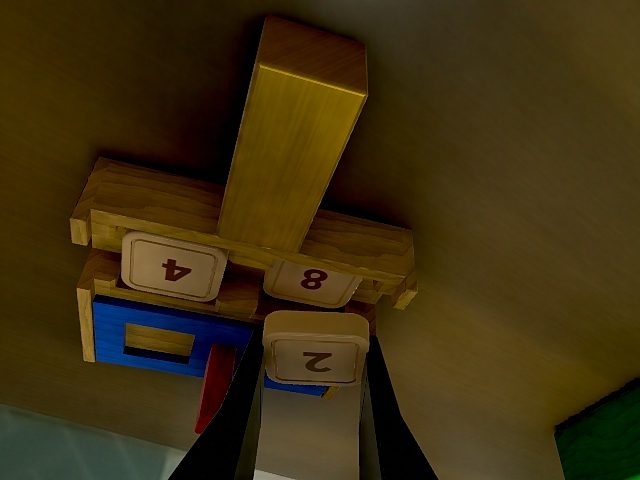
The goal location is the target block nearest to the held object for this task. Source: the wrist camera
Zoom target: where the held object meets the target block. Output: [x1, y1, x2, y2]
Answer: [230, 180, 460, 410]
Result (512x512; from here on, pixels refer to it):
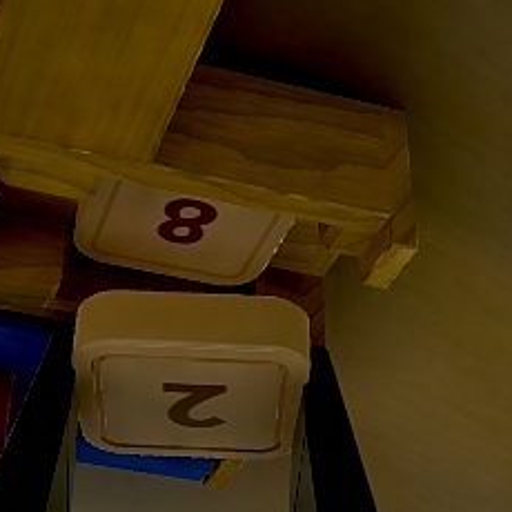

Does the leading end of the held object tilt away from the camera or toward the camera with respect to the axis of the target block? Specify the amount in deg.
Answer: Away, 2°

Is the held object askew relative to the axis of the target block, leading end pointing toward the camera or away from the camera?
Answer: Away

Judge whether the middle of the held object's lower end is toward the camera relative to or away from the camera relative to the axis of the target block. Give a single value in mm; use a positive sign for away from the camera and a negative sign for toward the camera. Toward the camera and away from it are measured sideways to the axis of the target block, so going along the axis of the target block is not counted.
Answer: 0

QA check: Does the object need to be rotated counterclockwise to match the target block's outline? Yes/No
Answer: No

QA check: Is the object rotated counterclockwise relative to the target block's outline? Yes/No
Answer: Yes

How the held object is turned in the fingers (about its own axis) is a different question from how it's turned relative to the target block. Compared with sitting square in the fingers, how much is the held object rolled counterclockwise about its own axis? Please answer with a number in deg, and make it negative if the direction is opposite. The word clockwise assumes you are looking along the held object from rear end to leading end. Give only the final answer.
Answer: 2

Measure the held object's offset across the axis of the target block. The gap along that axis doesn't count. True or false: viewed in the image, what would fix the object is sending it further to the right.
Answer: False

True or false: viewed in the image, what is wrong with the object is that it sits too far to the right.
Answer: True
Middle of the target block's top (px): (186, 223)
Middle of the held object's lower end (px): (193, 353)
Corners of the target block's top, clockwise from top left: (110, 139), (321, 185), (251, 293), (64, 257)
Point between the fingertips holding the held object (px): (189, 411)
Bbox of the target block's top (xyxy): [64, 139, 321, 293]
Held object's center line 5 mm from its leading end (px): (191, 388)
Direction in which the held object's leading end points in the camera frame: [0.04, -0.75, 0.66]
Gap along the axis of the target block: 20 mm
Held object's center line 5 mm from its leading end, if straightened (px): (191, 388)
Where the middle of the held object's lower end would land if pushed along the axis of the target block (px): (198, 224)
